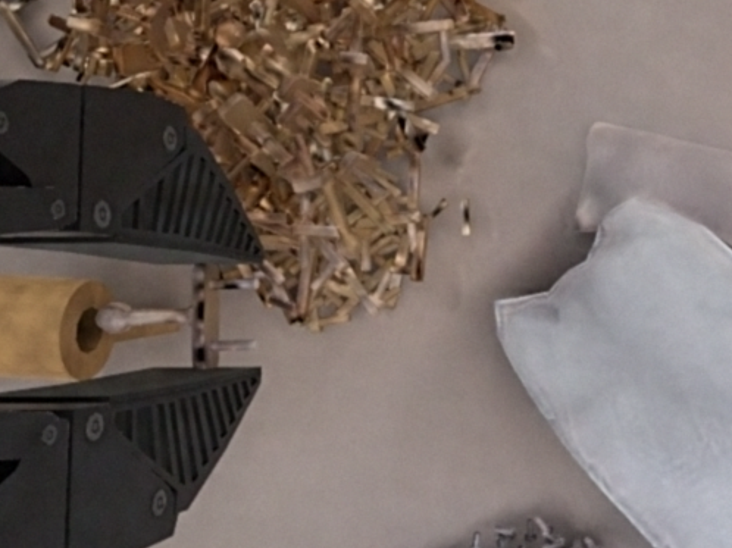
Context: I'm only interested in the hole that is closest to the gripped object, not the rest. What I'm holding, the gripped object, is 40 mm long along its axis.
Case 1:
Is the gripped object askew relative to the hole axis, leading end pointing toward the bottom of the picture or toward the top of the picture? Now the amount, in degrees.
4.6 degrees down
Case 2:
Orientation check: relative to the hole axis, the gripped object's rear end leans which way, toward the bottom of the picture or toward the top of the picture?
Up
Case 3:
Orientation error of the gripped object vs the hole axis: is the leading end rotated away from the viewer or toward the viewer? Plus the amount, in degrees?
4.3 degrees away
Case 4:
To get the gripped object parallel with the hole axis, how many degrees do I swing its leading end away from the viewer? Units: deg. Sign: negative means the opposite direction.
-4.3
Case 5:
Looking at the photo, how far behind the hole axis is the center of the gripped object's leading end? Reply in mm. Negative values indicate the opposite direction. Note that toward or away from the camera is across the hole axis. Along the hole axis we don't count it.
0.1
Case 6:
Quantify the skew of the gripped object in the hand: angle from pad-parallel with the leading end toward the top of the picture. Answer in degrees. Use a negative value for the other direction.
-1.4
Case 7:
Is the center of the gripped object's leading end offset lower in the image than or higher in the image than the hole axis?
Higher
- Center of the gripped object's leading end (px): [100, 318]
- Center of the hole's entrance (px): [89, 330]
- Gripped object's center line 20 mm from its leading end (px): [178, 316]
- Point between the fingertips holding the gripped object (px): [208, 315]
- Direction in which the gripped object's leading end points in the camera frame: [-1.00, 0.03, 0.07]
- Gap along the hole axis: 2.3 mm
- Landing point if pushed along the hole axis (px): [91, 318]
